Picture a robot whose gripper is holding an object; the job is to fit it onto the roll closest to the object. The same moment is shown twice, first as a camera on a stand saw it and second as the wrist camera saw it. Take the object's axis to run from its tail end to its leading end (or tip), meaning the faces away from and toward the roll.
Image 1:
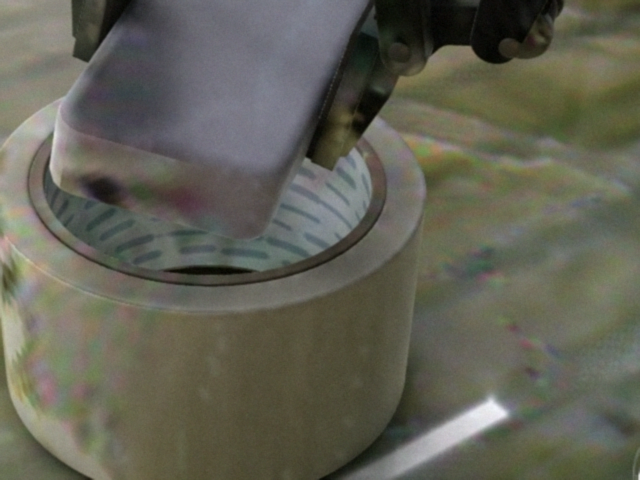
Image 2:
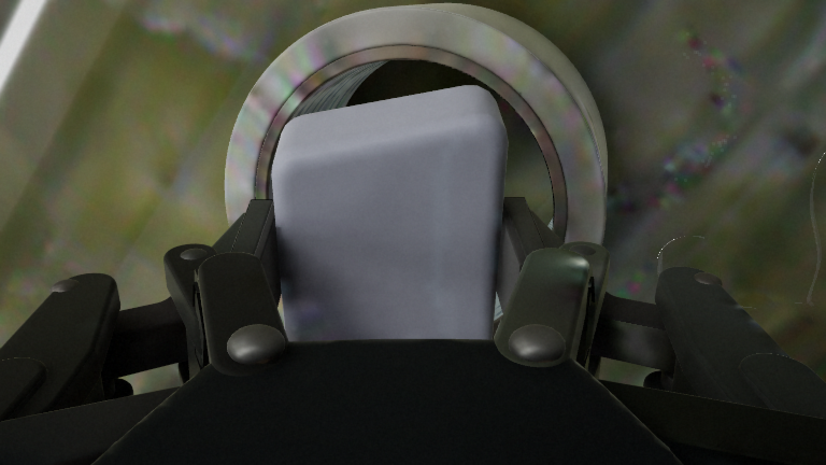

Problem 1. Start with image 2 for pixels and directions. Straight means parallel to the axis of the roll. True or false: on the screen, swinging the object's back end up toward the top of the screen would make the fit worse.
False
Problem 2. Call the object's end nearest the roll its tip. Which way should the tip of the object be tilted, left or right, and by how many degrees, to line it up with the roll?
Right, 14.7 degrees
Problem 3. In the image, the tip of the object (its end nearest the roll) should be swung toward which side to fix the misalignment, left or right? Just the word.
right
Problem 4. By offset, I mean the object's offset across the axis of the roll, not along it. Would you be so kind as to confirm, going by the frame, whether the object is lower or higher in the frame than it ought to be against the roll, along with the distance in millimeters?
Lower, 0.6 mm
